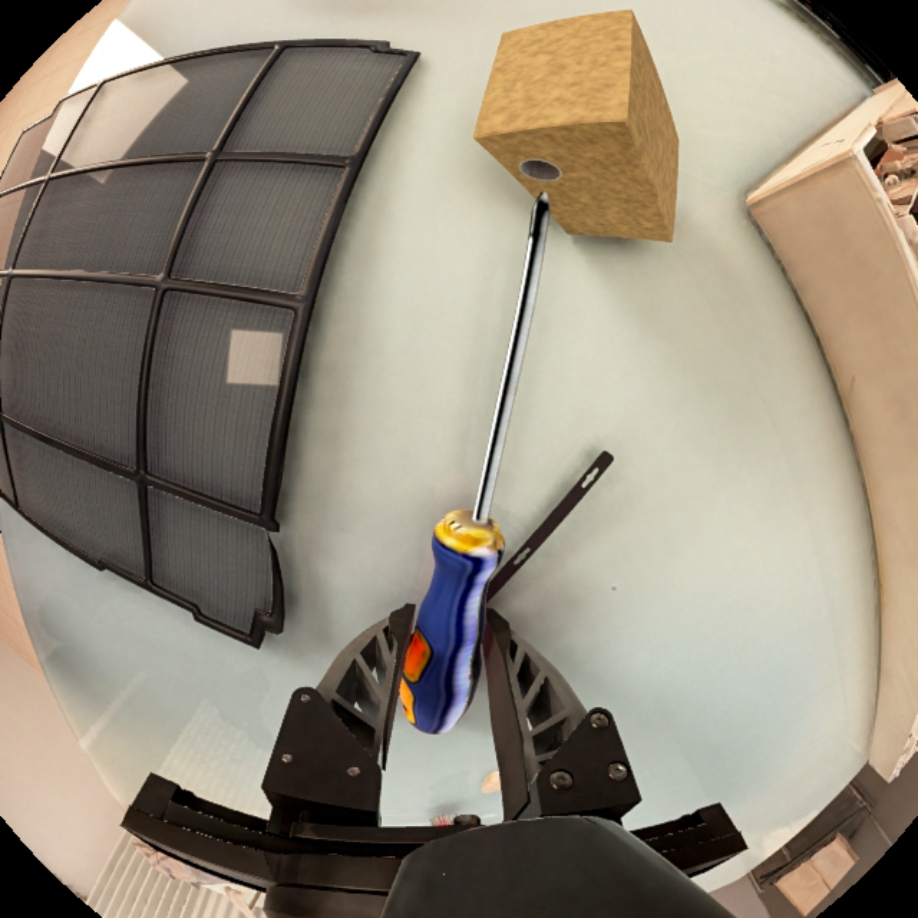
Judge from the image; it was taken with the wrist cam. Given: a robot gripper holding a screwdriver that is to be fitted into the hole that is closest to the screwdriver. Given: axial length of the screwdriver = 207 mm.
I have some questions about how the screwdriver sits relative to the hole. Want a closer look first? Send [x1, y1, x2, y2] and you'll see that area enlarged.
[480, 120, 630, 270]
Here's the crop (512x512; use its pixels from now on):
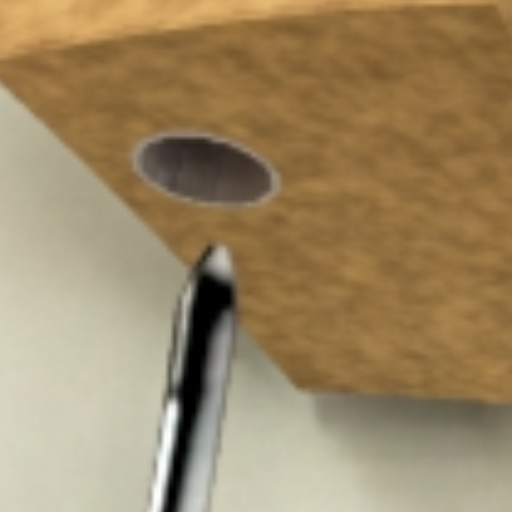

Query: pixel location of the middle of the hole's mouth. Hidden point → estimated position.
(205, 171)

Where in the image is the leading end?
(218, 246)

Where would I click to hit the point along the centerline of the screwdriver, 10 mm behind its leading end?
(198, 359)

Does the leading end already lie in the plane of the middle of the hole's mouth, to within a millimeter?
No

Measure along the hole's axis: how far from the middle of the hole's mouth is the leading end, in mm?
7.2 mm

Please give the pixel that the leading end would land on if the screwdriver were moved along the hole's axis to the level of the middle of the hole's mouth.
(232, 174)

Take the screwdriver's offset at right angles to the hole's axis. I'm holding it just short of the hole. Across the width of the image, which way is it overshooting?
To the right.

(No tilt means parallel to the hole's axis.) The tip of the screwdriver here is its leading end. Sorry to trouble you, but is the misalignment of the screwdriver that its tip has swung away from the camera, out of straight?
No

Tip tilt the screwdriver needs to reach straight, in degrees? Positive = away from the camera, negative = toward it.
+8°
